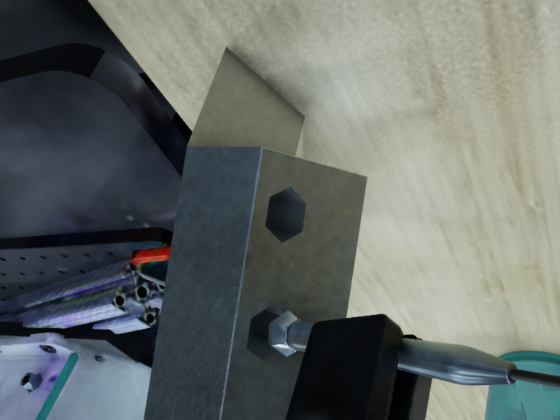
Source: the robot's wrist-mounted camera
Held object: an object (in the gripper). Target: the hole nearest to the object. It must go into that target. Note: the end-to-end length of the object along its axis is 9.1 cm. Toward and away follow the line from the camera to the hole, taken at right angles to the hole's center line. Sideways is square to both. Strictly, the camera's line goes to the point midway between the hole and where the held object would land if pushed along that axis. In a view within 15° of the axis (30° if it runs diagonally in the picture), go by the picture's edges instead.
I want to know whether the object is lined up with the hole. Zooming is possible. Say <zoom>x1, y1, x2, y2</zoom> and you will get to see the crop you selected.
<zoom>200, 250, 330, 380</zoom>
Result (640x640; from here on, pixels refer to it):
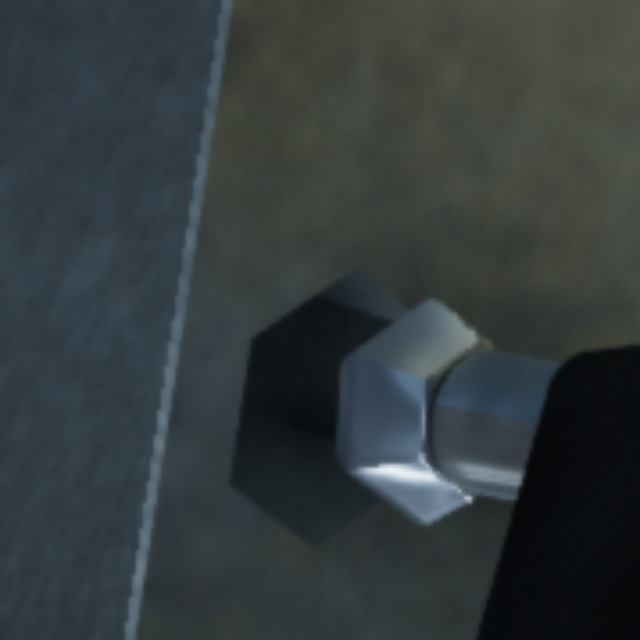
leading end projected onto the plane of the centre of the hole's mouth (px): [314, 376]
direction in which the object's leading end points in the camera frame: [-0.62, 0.06, 0.78]
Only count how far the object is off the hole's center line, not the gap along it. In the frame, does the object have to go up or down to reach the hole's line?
It has to go down in the frame.
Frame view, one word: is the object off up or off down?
up
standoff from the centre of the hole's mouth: 7 mm
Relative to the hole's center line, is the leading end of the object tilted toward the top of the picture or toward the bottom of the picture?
down
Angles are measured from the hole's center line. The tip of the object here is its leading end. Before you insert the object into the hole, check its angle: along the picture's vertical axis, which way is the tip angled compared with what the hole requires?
Down
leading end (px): [393, 405]
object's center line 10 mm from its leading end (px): [508, 426]
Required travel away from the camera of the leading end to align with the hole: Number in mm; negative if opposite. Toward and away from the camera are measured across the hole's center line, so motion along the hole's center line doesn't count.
3
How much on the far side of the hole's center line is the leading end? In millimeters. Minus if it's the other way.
-3
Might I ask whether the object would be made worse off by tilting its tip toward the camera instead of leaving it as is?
No
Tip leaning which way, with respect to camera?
Away from the camera.
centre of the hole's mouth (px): [336, 407]
